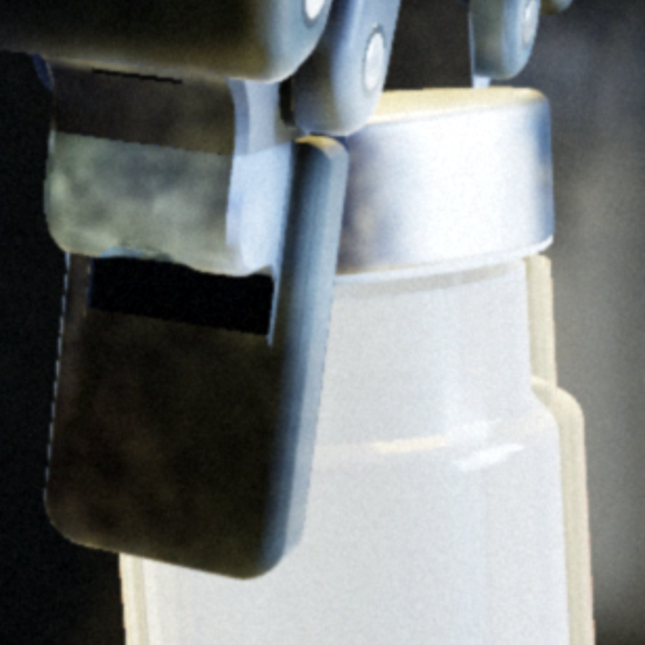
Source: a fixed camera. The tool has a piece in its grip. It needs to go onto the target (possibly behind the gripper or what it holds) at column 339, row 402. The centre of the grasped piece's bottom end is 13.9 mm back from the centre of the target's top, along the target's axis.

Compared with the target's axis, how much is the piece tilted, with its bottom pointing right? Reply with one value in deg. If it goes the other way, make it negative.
0
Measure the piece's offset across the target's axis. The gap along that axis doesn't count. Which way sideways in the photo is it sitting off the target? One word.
left
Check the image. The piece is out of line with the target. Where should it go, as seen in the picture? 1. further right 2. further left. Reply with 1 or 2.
1
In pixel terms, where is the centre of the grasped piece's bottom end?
(305,256)
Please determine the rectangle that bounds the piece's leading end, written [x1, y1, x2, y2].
[67, 226, 553, 292]
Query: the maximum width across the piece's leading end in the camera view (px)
487 px
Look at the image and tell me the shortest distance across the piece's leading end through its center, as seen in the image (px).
57 px
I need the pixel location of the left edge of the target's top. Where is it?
(115,416)
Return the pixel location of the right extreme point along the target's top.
(573,386)
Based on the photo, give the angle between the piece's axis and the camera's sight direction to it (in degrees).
83 degrees
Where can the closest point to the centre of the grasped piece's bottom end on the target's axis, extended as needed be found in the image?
(330,254)
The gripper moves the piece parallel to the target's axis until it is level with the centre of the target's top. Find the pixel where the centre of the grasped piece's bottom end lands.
(315,403)
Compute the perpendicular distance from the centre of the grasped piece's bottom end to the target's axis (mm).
2.3 mm
